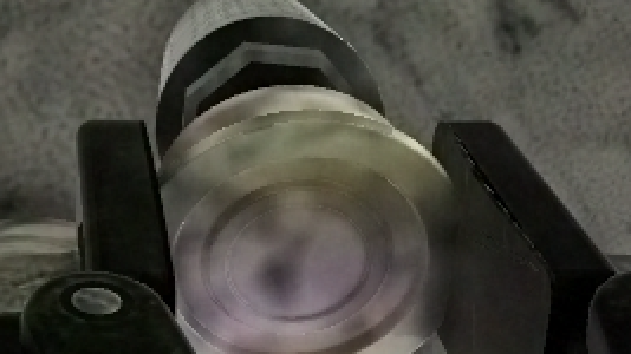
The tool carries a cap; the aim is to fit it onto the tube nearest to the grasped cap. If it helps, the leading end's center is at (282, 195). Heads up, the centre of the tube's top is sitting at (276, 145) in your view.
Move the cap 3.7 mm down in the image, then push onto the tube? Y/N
No. That move goes the wrong way. Tilt the cap's back end 4 degrees left and 24 degrees up in the image, pivoting on its leading end. Shift the cap 3.7 mm up in the image. Then slide it straight on.

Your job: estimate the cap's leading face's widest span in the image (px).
264 px

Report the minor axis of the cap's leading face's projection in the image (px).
213 px

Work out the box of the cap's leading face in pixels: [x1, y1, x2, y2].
[152, 83, 413, 299]

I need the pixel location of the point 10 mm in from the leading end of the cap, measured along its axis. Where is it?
(294, 250)

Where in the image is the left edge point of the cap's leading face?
(151, 199)

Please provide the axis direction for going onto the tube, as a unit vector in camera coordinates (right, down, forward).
[0.09, -0.11, 0.99]

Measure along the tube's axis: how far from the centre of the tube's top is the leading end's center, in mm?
Unclear from nearly end-on: roughly 7 to 26 mm. A look from the side would help.

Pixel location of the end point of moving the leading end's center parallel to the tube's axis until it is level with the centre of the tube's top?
(275, 176)
